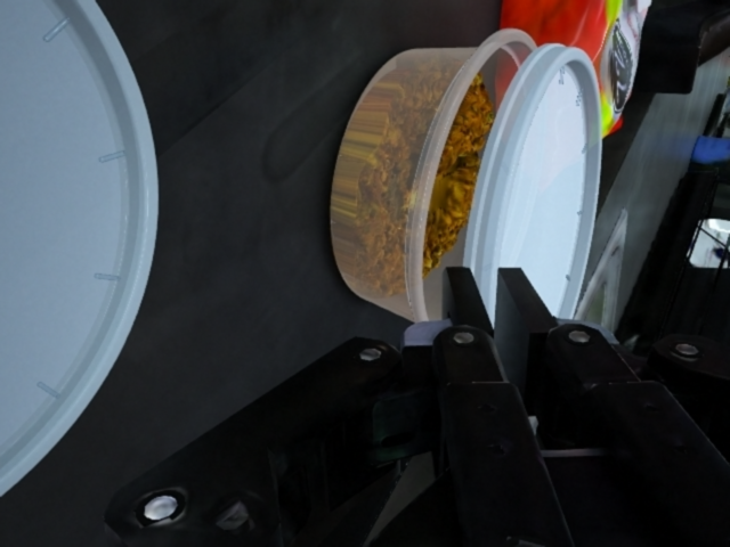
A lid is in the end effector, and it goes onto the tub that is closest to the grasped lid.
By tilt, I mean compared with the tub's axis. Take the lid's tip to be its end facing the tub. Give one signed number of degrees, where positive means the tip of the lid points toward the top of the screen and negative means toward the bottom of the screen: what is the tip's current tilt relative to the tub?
-5
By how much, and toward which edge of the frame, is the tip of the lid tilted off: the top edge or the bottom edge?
5° toward the bottom edge
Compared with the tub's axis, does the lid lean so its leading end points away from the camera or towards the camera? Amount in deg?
Away, 1 degree
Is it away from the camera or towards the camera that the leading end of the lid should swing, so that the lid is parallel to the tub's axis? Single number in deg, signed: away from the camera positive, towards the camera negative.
-1
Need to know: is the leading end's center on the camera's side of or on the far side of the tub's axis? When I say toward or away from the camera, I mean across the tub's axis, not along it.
Camera's side
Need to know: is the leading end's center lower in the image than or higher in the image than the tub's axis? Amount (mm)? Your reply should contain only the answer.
Lower, 7.8 mm
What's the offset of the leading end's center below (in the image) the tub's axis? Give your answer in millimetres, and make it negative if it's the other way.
+7.8
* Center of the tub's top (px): (493, 200)
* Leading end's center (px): (532, 232)
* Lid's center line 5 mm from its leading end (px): (547, 235)
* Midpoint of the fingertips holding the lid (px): (479, 300)
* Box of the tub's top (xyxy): [416, 31, 549, 352]
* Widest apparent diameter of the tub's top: 330 px
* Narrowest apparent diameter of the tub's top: 109 px
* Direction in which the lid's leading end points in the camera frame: [-0.85, -0.18, 0.49]
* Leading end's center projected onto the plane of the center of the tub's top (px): (475, 219)
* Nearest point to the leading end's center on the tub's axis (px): (548, 212)
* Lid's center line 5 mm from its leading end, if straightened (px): (547, 236)
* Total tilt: 5 degrees
